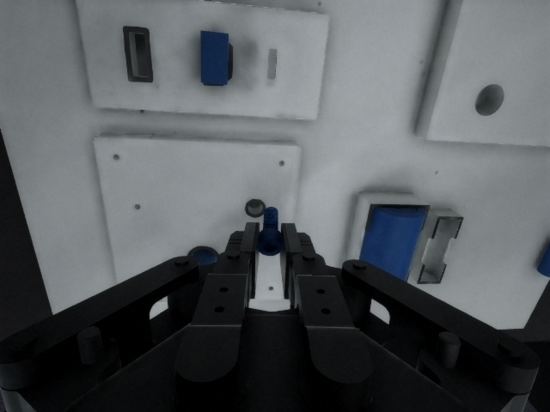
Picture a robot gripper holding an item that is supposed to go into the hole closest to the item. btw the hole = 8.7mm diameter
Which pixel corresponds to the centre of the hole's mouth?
[255, 208]

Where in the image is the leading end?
[271, 211]

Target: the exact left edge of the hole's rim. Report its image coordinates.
[248, 209]

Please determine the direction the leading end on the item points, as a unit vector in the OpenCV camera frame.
[0.02, -0.62, 0.78]

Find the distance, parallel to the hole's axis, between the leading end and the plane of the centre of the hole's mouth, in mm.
11 mm

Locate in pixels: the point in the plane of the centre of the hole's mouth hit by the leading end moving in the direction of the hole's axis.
[269, 203]

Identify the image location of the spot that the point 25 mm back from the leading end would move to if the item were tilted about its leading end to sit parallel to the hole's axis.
[276, 232]

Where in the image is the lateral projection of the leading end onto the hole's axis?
[256, 216]

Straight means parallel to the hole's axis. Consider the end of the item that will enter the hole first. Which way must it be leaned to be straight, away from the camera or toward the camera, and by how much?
Away from the camera, 13°

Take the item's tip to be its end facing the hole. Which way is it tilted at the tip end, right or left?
right

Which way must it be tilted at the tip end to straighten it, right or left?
left

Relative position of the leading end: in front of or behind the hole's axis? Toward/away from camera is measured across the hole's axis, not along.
in front

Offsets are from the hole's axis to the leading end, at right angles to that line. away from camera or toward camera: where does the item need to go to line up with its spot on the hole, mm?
away from camera, 1 mm

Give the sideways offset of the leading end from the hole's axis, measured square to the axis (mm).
9 mm
